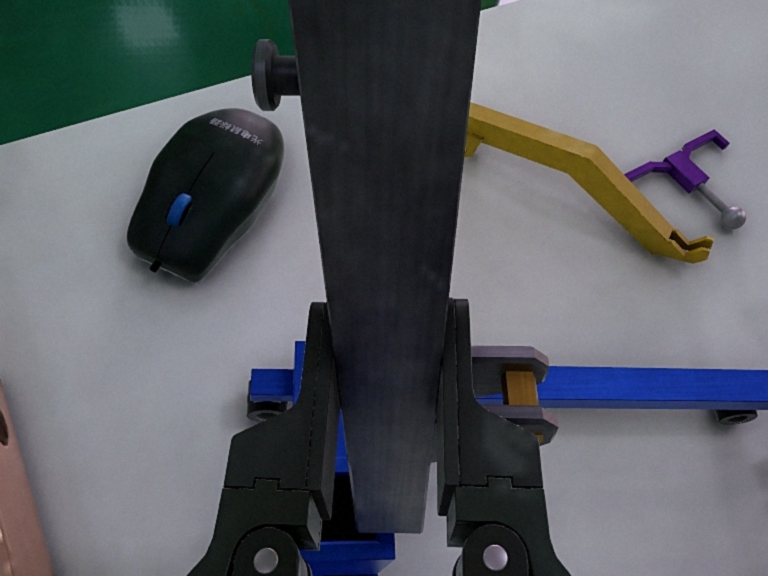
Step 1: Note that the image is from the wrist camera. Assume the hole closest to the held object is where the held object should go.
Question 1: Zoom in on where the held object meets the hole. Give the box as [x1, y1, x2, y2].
[280, 356, 500, 576]
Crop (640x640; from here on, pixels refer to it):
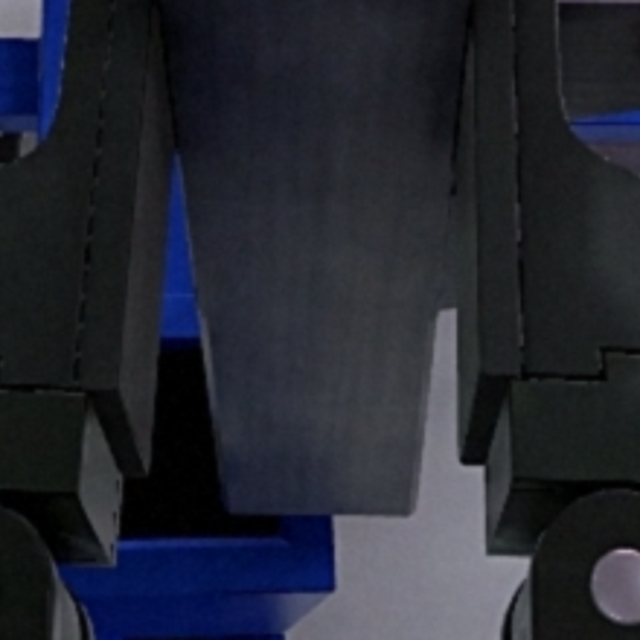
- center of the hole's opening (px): (186, 439)
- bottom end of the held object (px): (320, 422)
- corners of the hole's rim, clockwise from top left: (89, 341), (278, 341), (285, 540), (87, 543)
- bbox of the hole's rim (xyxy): [87, 341, 285, 543]
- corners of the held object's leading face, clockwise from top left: (231, 331), (413, 334), (416, 519), (222, 515)
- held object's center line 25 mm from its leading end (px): (320, 327)
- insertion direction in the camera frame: [-0.14, 0.48, 0.86]
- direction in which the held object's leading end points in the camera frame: [0.01, 0.62, 0.79]
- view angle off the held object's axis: 20.4°
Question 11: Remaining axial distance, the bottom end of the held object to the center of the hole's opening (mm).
Unclear from nearly end-on: roughly 0 to 22 mm. A side view would help.
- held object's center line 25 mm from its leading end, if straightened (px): (361, 368)
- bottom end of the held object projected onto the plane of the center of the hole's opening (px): (307, 440)
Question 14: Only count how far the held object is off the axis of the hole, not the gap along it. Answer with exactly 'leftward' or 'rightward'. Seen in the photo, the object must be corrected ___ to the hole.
leftward
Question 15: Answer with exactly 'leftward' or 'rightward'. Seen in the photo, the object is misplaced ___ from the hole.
rightward
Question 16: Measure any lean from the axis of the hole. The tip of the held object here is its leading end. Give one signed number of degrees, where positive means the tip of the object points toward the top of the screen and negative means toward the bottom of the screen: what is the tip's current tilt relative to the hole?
-8.9
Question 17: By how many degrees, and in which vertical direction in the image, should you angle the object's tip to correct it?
8.9° up
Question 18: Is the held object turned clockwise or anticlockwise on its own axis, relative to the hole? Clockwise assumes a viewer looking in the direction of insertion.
clockwise
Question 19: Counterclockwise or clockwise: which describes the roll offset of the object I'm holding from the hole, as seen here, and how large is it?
Clockwise, 4.1°.
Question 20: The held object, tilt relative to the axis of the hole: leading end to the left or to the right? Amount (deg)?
8.8° right
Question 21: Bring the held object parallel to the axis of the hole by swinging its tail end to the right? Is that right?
yes
